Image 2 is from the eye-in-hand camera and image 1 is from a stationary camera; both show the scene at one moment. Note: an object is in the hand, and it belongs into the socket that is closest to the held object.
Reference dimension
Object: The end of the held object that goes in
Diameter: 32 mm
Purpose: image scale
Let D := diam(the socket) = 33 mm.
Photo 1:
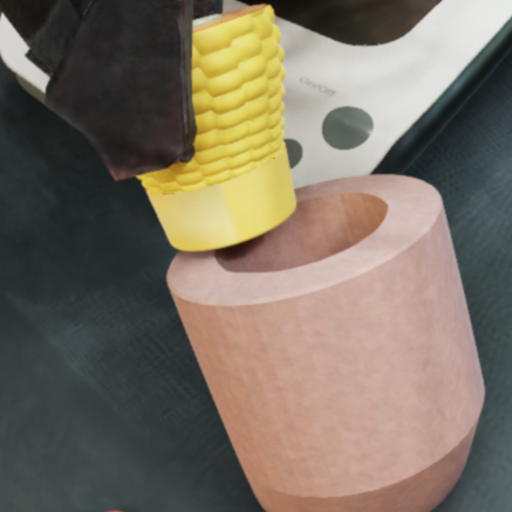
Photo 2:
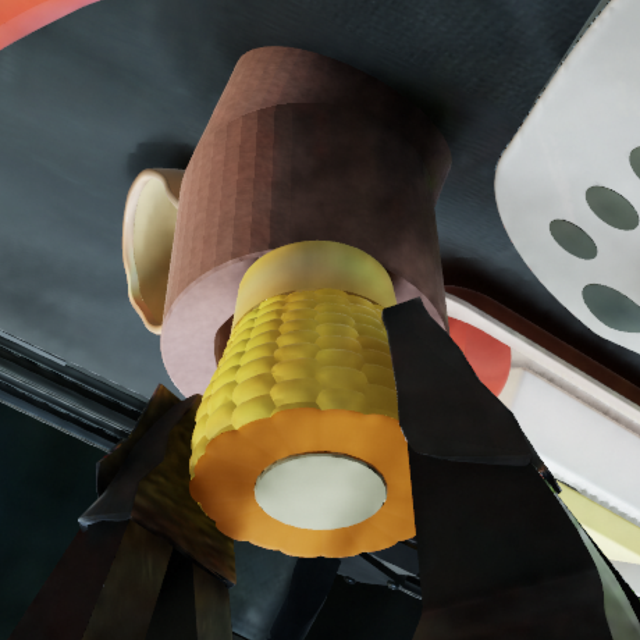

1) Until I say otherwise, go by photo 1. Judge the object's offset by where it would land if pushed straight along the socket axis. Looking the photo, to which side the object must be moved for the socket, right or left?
Right
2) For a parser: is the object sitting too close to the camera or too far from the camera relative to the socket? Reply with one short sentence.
It is too far from the camera.
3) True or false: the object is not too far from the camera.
False
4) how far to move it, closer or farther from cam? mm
closer, 12 mm
